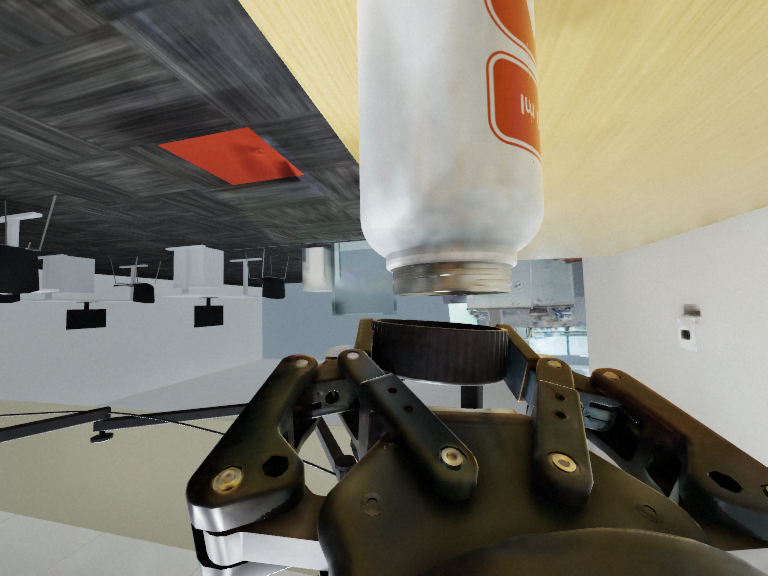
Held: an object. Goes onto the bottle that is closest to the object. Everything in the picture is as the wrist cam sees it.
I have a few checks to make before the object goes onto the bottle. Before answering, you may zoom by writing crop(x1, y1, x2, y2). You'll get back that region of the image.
crop(380, 240, 630, 490)
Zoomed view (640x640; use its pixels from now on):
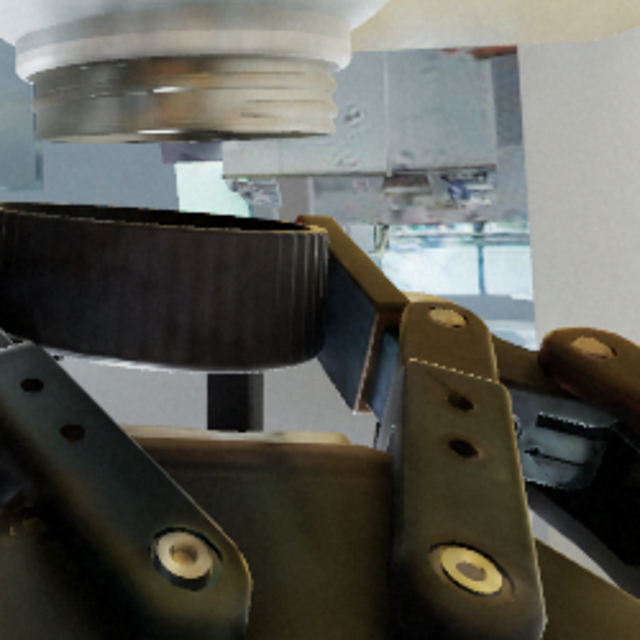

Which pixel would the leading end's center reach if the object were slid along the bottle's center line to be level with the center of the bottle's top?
(144, 139)

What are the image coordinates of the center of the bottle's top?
(179, 138)

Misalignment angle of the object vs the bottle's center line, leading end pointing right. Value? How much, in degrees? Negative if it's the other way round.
+4

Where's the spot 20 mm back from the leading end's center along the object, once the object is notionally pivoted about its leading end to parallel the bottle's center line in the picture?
(149, 315)

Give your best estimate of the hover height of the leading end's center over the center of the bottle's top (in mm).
15.1

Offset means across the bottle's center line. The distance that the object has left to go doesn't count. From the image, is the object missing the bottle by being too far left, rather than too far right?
Yes

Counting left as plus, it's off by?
6.8 mm

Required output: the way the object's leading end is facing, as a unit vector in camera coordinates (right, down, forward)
[0.07, -1.00, 0.05]

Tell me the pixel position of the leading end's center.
(146, 214)

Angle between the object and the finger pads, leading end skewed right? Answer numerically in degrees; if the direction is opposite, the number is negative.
+1
